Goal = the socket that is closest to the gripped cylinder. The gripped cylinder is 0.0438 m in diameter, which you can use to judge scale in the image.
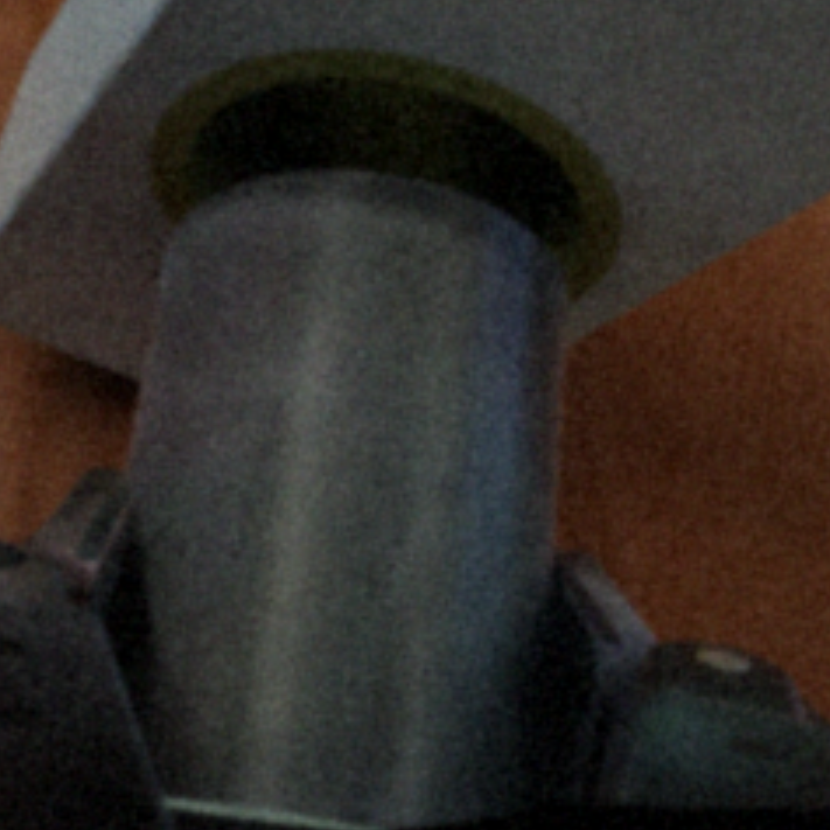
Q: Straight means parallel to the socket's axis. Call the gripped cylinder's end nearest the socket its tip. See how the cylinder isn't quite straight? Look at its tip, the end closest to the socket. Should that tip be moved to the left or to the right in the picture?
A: Right

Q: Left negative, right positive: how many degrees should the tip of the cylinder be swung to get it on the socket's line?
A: 3°

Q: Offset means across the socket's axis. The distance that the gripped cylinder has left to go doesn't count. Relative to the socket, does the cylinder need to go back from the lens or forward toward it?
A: Forward toward the lens, 2.5 mm.

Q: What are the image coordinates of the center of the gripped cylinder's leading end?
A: [367, 289]

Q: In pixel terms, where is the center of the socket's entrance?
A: [384, 213]

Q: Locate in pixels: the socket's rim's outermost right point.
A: [579, 252]

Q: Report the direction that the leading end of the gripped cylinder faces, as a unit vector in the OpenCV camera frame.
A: [0.08, -0.88, 0.47]

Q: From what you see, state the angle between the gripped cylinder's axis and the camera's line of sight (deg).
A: 59°

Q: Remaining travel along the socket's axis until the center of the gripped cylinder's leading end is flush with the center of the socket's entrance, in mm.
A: 8.6 mm

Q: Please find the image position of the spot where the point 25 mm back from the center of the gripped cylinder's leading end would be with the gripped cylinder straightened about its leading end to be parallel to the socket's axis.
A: [327, 496]

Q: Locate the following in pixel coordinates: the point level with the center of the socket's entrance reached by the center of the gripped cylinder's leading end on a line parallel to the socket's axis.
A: [380, 225]

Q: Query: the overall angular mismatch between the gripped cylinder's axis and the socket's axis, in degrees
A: 4°

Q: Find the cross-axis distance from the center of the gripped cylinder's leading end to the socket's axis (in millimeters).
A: 2.5 mm
